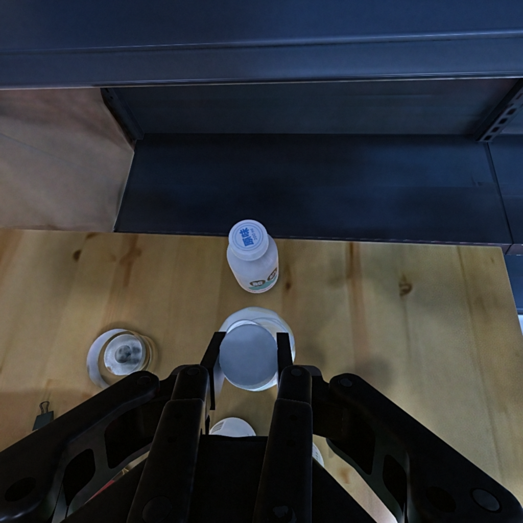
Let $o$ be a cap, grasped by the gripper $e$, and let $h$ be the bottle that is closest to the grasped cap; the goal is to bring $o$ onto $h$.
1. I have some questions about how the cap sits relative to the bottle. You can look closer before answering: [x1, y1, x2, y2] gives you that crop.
[180, 280, 330, 430]
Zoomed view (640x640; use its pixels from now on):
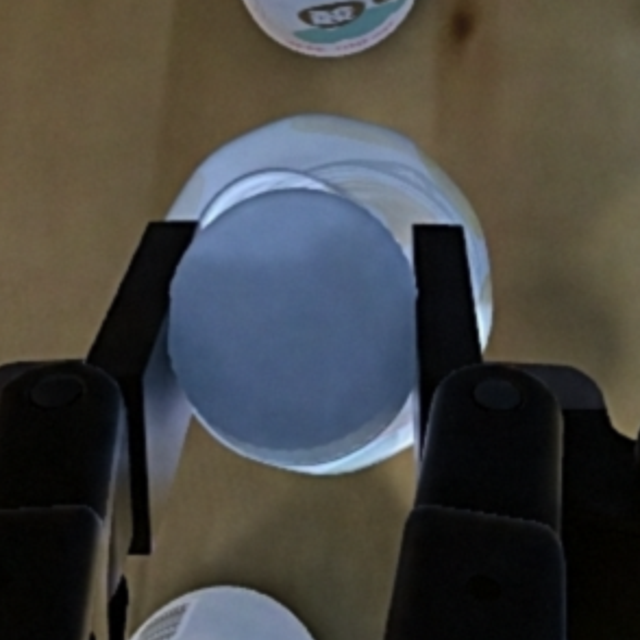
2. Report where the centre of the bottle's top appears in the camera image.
(274, 254)
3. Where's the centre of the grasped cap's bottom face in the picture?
(302, 335)
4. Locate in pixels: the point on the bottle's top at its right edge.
(362, 254)
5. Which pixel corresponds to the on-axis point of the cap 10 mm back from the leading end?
(294, 318)
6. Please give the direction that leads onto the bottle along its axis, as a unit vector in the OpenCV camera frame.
[0.07, 0.34, 0.94]
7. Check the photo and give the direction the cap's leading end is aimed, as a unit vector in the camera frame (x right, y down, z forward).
[0.06, 0.49, 0.87]
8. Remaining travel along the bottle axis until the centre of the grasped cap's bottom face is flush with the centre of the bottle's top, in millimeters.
Unclear from nearly end-on: probably 11 to 29 mm. A look from the side would settle it.
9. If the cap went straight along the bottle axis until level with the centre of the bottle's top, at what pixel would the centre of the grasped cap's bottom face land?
(315, 338)
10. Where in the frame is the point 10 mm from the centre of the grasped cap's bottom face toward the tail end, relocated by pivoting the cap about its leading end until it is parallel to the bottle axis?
(293, 333)
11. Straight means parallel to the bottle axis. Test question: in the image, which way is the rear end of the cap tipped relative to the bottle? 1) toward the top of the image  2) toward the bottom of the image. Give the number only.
1
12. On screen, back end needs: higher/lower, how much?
Lower, 9°
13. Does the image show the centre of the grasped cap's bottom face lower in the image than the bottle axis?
Yes
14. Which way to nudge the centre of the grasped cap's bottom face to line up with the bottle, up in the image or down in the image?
Up
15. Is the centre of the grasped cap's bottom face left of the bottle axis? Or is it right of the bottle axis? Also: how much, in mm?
5.9 mm right
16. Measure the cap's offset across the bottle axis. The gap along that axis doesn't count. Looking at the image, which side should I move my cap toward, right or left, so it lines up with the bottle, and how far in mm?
Left, 5.9 mm
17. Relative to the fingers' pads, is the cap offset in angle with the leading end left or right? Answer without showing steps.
Right
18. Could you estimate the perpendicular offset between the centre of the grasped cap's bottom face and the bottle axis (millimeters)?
12.7
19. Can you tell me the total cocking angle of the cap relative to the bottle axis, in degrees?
9
